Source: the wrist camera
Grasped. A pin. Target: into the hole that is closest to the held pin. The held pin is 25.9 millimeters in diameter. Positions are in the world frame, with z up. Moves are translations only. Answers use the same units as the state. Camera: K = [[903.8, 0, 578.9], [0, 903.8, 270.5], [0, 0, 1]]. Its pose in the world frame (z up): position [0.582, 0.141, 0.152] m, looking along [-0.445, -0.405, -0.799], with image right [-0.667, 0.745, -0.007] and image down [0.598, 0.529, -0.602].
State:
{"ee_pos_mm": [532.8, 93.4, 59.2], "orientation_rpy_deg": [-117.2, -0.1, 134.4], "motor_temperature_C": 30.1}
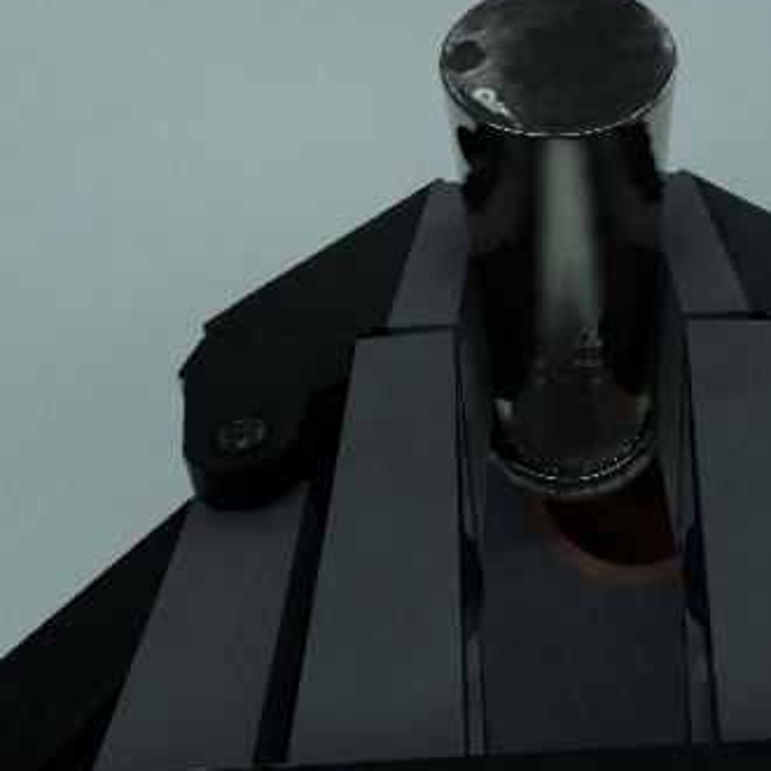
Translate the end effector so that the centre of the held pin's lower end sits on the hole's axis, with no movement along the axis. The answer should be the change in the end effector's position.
[-4.2, 8.1, 0.0]
